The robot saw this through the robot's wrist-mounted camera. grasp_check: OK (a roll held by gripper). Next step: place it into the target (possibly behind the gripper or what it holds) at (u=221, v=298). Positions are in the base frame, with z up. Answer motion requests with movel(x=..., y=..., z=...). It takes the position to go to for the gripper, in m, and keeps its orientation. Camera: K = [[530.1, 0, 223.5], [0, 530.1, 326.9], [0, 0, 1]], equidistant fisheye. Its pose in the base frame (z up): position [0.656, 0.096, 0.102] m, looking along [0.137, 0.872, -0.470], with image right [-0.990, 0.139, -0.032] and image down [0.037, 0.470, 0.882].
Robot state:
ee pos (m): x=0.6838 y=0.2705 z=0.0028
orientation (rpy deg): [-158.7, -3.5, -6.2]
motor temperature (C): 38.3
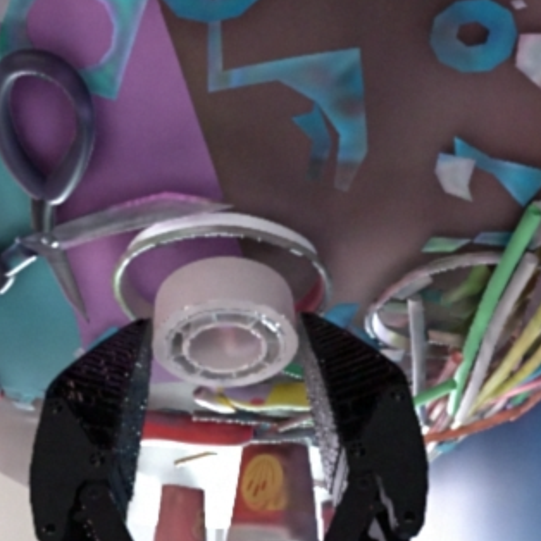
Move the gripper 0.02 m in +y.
movel(x=0.6838, y=0.2905, z=0.0028)
